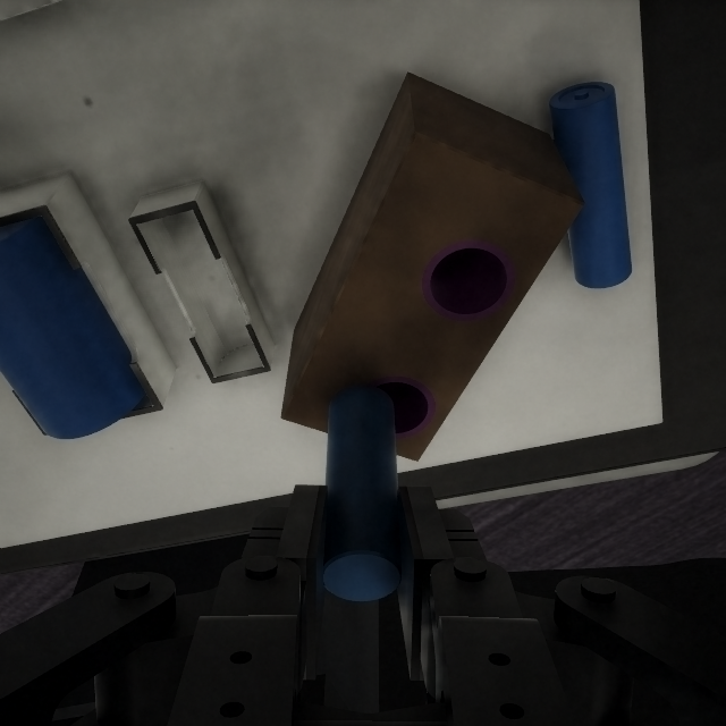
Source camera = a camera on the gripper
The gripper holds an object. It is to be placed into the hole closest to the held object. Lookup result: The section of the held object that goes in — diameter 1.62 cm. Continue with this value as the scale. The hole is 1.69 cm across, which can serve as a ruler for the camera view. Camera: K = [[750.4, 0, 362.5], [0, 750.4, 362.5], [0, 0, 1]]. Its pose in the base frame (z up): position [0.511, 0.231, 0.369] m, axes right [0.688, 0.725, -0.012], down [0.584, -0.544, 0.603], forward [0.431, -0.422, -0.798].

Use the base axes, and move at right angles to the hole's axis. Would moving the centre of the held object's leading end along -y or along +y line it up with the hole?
+y

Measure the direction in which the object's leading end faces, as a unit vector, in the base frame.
[-0.02, 0.00, -1.00]

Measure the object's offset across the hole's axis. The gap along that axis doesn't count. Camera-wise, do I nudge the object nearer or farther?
farther

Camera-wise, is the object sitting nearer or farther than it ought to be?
nearer

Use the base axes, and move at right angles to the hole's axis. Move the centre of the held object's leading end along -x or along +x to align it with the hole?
+x

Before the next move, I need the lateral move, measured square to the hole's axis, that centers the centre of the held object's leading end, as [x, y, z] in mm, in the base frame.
[7.0, 4.7, 0.0]

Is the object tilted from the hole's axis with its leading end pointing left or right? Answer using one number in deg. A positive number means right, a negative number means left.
-1
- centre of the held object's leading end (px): x=361, y=408
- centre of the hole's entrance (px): x=394, y=408
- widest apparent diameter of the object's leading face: 65 px
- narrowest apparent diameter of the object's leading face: 48 px
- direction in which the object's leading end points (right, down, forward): [-0.01, -0.61, 0.79]
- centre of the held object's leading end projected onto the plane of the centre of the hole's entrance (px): x=361, y=402
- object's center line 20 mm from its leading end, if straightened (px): x=360, y=465
